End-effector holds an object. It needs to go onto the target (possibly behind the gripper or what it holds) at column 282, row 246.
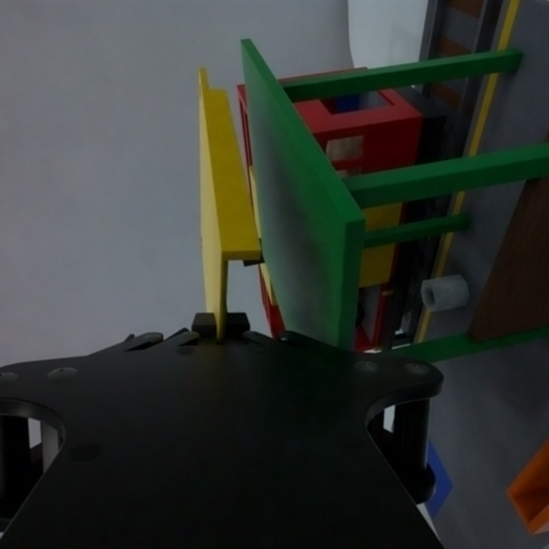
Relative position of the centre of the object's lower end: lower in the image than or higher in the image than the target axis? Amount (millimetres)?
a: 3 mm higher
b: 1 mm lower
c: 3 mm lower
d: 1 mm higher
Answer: b

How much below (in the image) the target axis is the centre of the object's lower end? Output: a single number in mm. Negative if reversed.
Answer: 1

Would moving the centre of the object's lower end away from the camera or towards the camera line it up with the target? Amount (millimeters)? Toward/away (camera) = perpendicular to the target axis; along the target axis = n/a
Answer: Can't tell exactly from this view: somewhere between 19 mm away and 32 mm away. A closer look or another angle would help.

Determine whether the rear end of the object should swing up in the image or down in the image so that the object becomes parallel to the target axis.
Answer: down

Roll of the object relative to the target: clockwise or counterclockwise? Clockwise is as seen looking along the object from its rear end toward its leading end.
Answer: clockwise

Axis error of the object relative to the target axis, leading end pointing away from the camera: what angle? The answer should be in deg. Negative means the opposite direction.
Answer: 4.2

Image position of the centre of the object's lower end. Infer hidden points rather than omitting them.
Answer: (233, 258)

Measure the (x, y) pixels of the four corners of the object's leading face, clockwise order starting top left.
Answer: (226, 89), (261, 249), (240, 431), (221, 262)

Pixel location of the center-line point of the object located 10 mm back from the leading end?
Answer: (208, 259)

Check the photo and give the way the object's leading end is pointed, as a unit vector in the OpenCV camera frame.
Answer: [0.98, -0.04, 0.19]

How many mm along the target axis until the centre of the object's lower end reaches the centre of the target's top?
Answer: 24 mm

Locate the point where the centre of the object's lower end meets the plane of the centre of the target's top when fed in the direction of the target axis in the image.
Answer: (291, 247)

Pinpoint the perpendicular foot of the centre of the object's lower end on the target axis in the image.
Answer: (231, 256)

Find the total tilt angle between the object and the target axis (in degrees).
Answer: 9.8°
